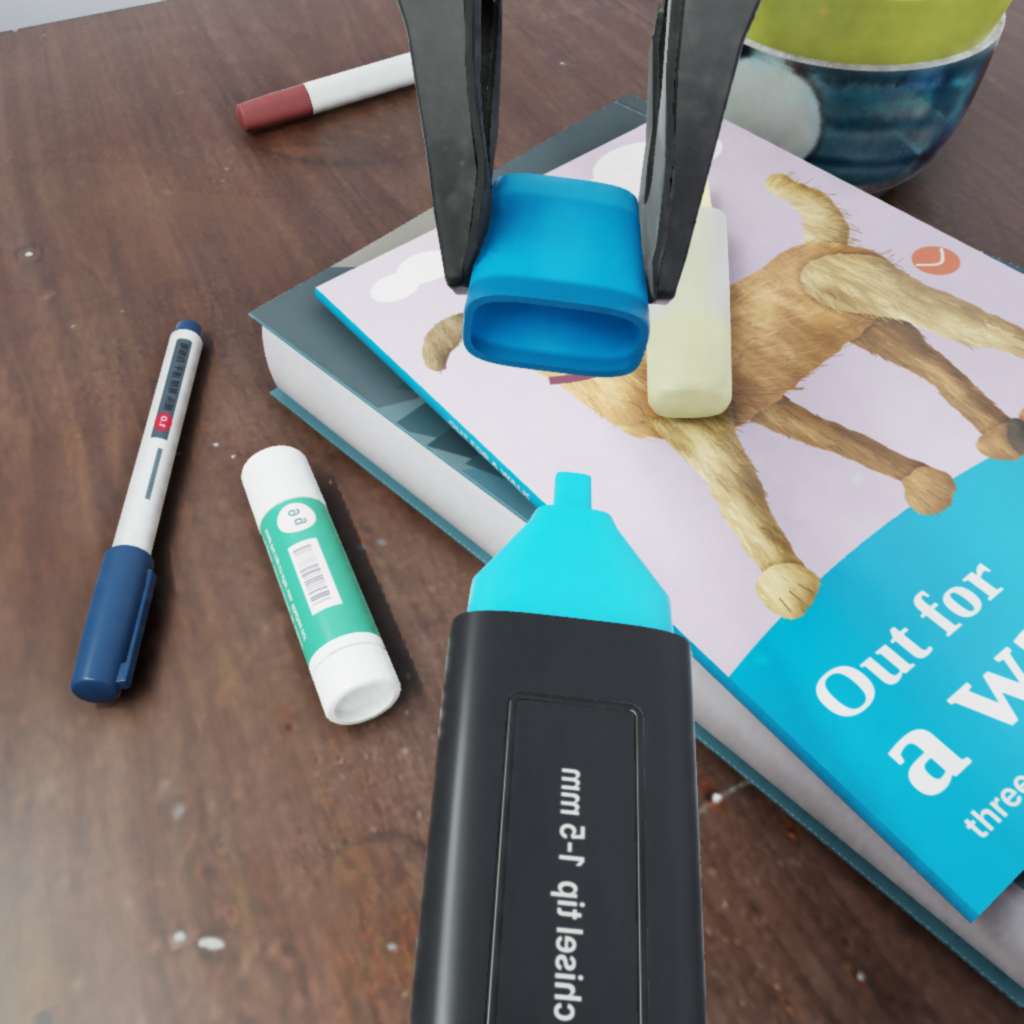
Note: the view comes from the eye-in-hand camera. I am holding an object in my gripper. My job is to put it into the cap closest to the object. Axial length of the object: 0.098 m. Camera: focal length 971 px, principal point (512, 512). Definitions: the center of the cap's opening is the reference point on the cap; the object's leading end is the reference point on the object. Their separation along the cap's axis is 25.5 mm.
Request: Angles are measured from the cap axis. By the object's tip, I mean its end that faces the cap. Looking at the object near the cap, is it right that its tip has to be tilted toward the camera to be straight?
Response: No
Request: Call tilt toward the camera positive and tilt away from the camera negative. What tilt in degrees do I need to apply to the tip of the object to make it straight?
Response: -2°
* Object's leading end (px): (573, 473)
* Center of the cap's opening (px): (554, 337)
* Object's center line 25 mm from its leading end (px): (567, 644)
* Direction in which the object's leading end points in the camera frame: [0.06, -0.80, 0.59]
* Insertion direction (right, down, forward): [0.07, -0.78, 0.62]
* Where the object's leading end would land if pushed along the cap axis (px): (578, 340)
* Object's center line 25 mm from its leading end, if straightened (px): (566, 640)
